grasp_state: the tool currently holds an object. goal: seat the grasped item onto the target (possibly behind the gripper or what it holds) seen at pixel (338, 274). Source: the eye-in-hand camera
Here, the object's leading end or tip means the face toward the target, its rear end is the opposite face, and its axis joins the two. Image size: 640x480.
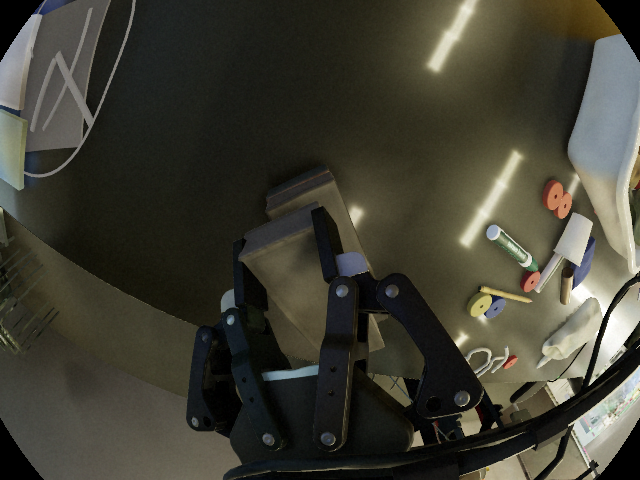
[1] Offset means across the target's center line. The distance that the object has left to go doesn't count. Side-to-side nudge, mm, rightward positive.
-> 12.4 mm
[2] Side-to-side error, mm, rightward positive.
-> -12.4 mm
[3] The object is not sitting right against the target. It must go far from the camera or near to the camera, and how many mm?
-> Near to the camera, by 3.8 mm.
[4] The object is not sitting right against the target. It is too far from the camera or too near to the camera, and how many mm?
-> Too far from the camera, by 3.8 mm.
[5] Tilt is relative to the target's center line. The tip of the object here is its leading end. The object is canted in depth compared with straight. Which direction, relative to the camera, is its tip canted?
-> Toward the camera
